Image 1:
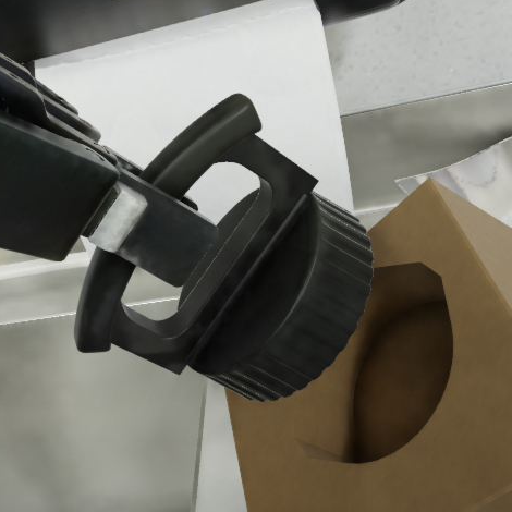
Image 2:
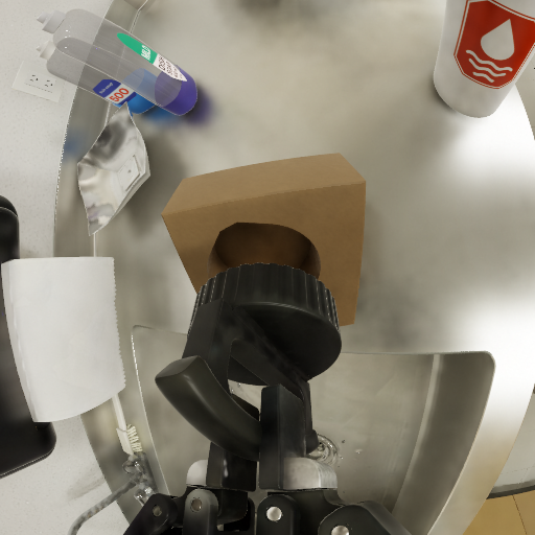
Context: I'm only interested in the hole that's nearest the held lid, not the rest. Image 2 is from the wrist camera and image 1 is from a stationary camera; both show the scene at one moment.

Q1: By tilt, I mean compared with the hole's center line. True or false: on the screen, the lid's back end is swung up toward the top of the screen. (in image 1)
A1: True
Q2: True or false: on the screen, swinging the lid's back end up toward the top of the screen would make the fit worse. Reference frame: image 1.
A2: True
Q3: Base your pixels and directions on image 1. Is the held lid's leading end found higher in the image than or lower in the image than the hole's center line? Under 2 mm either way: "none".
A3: Higher
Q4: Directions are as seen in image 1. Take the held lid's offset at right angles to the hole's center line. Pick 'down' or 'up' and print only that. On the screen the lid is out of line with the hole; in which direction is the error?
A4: up
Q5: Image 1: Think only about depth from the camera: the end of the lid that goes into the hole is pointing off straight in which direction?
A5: Toward the camera
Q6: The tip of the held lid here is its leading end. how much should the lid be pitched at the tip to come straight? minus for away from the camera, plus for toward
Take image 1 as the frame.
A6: -2.6°
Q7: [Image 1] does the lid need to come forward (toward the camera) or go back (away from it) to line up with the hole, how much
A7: back, 6.1 mm
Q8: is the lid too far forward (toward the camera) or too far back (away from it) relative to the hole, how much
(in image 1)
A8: too far forward, 6.1 mm
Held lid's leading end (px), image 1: (291, 301)
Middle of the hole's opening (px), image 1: (364, 360)
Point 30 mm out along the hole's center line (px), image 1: (300, 330)
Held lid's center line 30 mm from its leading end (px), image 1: (219, 260)
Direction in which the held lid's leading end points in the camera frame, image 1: [0.83, 0.47, 0.30]
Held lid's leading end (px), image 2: (265, 317)
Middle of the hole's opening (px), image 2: (264, 272)
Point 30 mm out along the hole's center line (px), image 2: (265, 309)
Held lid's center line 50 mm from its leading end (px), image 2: (259, 416)
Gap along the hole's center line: 43.2 mm
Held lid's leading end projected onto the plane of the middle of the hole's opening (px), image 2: (263, 261)
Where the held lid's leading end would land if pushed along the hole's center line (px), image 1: (384, 347)
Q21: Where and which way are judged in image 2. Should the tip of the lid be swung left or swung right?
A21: It should be swung left.
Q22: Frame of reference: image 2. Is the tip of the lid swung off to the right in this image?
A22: Yes.
